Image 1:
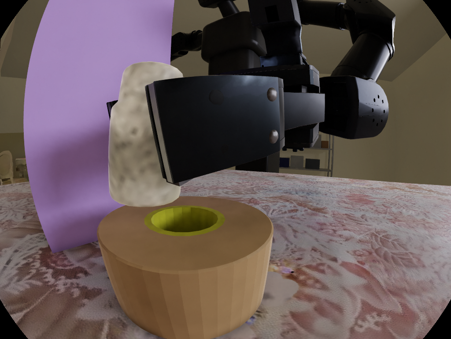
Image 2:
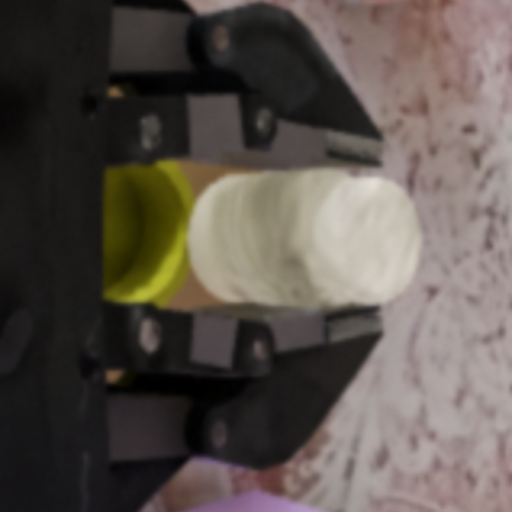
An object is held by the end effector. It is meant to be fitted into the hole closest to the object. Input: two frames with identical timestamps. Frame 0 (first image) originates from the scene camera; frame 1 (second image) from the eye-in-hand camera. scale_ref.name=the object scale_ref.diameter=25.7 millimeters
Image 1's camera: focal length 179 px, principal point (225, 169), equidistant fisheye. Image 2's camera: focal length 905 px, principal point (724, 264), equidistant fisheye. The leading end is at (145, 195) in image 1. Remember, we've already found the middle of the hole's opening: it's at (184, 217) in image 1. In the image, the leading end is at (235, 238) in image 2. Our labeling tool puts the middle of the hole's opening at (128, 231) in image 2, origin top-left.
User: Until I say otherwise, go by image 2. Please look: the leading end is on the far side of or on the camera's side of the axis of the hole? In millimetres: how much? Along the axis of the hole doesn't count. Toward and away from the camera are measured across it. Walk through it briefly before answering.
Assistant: Image 2: leading end at (235, 238), hole at (128, 231)
Image 1: leading end at (145, 195), hole at (184, 217)
Let g be the gap along the axis, d the offset away from image 2's camera, and s the offset downward in image 2
s ≈ -1.6 mm
In image 2 it looks 22.6 mm out along the axis: 0.49 g + 0.87 d + 0.01 s = 22.6
In image 1 it looks 7.8 mm out along the axis: 0.93 g - 0.21 d + 0.3 s = 7.8
Solving: g = 13.1 mm, d = 18.6 mm
=> Far side, 18.6 mm
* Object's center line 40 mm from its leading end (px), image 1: (152, 82)
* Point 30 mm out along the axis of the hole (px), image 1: (183, 148)
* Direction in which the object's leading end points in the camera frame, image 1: [-0.08, 0.99, 0.14]
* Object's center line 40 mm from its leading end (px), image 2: (367, 240)
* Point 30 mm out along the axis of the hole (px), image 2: (207, 243)
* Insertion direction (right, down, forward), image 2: [-0.92, -0.09, 0.39]
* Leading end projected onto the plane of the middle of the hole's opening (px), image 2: (200, 234)
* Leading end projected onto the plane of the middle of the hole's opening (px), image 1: (148, 229)
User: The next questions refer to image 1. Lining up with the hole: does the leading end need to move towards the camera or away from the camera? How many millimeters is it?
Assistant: Away, 10.6 mm
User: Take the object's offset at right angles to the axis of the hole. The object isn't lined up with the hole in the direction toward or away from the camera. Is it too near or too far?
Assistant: Too near
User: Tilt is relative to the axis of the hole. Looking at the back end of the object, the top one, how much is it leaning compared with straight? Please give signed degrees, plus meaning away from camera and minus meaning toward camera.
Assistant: -3°
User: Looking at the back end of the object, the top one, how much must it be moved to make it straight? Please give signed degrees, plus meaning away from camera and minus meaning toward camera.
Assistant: +3°
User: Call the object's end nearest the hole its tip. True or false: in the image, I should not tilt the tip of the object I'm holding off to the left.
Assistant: True
